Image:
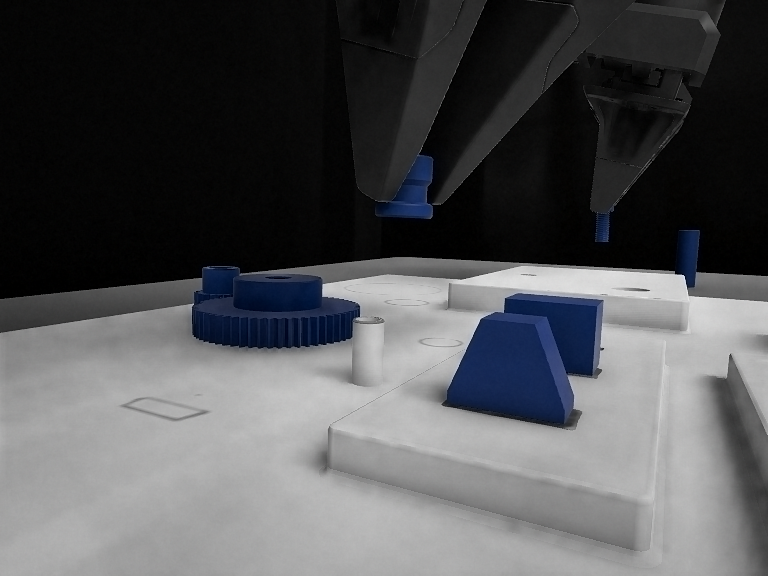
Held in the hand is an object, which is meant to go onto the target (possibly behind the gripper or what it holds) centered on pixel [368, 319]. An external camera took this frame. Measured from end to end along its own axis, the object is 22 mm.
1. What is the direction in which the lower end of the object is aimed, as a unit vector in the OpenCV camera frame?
[-0.05, 0.99, 0.13]

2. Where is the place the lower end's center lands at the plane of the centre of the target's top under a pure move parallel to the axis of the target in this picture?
(400, 320)

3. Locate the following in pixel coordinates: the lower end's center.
(403, 217)

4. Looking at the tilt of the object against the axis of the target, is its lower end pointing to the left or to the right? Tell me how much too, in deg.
1° left

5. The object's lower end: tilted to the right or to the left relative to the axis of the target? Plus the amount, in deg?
1° left

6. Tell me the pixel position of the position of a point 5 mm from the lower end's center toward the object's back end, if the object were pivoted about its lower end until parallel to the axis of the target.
(404, 197)

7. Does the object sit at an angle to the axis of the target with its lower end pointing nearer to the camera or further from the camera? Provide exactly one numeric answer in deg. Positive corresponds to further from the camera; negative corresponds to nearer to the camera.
1

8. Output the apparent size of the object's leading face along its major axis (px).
57

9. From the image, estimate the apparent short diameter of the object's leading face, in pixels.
0

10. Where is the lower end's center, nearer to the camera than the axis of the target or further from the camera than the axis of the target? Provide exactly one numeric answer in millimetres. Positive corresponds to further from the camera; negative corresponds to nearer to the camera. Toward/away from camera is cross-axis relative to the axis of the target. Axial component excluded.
-1.4

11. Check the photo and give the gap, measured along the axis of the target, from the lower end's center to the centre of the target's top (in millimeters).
26.6
